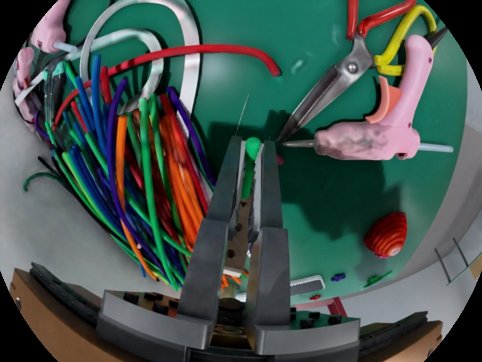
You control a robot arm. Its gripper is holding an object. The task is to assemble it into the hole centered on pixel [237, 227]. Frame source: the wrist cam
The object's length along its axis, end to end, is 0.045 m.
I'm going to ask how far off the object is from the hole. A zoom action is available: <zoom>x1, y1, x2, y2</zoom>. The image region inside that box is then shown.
<zoom>170, 150, 290, 270</zoom>
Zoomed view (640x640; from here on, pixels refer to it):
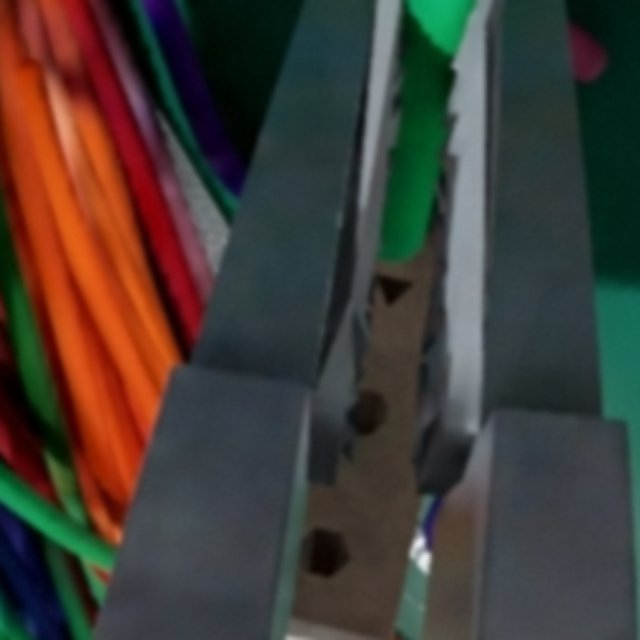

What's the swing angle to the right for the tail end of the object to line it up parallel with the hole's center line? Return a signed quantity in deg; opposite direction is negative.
+1

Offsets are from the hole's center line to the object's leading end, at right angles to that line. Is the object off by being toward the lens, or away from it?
Away from the lens, 9.2 mm.

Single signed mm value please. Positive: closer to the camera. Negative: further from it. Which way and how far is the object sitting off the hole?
-9.2

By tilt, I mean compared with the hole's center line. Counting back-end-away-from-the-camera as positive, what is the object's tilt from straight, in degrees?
-5 degrees

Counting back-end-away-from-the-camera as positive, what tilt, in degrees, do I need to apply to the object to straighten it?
5 degrees

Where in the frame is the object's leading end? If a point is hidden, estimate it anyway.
(394, 244)

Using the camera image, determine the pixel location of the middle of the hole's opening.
(360, 411)

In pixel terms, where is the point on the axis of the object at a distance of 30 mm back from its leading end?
(424, 75)

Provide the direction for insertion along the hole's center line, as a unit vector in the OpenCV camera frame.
[-0.10, 0.62, 0.78]

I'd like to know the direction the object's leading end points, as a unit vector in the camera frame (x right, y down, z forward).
[-0.07, 0.55, 0.83]

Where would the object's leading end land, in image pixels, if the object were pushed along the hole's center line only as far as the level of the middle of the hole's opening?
(372, 352)

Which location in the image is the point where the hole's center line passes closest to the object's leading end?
(381, 312)
